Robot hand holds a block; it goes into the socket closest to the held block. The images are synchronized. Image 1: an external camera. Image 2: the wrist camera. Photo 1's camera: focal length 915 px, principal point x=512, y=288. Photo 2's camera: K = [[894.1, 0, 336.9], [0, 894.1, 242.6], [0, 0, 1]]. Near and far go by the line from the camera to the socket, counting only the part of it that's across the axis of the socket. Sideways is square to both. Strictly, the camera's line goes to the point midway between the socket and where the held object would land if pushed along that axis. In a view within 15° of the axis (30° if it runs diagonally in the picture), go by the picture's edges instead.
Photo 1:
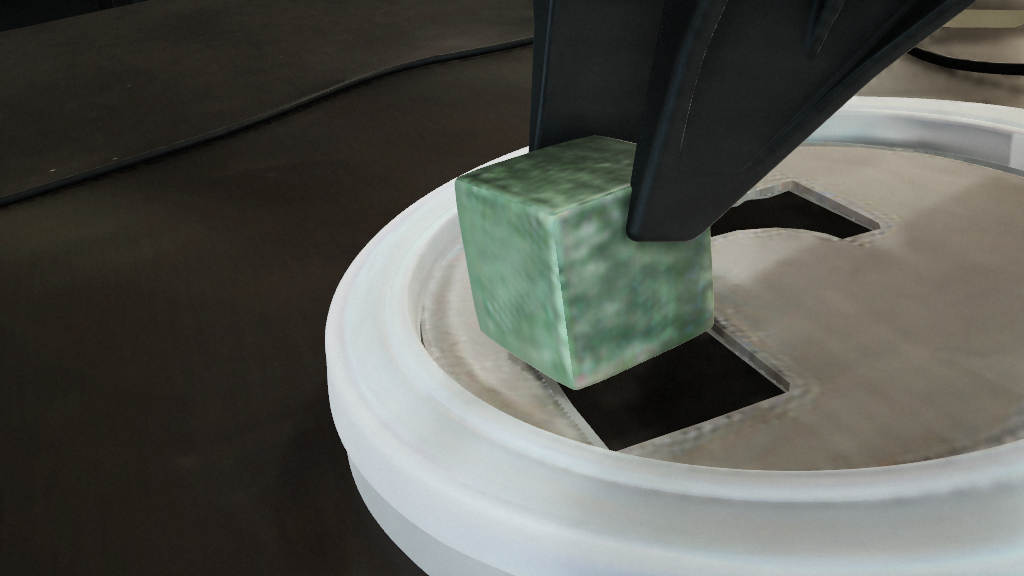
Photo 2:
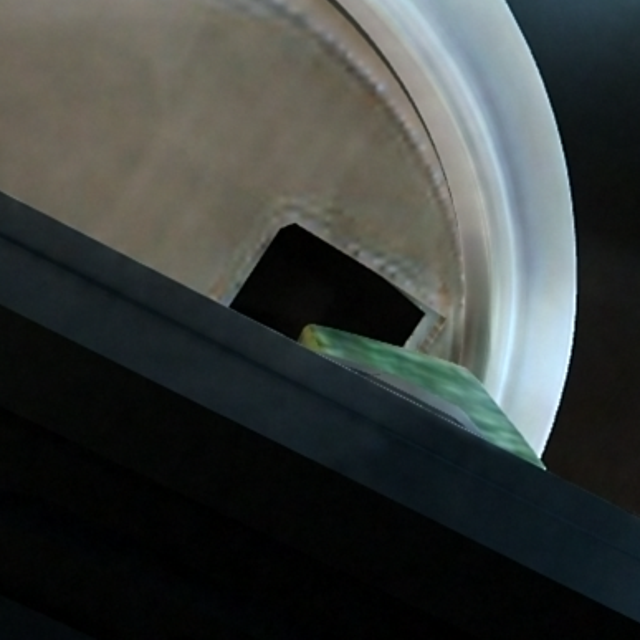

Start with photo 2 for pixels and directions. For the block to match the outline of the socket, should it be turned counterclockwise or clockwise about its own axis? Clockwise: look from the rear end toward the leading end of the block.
clockwise
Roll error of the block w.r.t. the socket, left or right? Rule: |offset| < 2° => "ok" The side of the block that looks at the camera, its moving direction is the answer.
left
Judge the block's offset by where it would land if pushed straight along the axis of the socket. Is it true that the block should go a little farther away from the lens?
No
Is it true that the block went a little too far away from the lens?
Yes
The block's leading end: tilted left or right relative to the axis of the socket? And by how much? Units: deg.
right, 3°
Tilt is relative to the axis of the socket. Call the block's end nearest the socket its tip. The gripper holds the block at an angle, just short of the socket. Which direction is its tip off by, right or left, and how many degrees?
Right, 3 degrees
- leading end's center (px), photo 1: x=593, y=332
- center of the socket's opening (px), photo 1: x=648, y=368
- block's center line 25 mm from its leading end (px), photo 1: x=577, y=193
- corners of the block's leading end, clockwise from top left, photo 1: x=476, y=334, x=608, y=280, x=719, y=329, x=574, y=397
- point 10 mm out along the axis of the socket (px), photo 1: x=643, y=319
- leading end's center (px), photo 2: x=352, y=423
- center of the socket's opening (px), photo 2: x=309, y=361
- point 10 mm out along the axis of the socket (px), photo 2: x=327, y=390
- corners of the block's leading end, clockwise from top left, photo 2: x=303, y=316, x=469, y=364, x=394, y=516, x=231, y=483
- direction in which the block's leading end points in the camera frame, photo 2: [-0.25, -0.35, 0.90]
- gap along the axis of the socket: 8.5 mm
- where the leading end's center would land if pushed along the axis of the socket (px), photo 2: x=335, y=397
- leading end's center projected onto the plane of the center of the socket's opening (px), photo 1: x=599, y=373
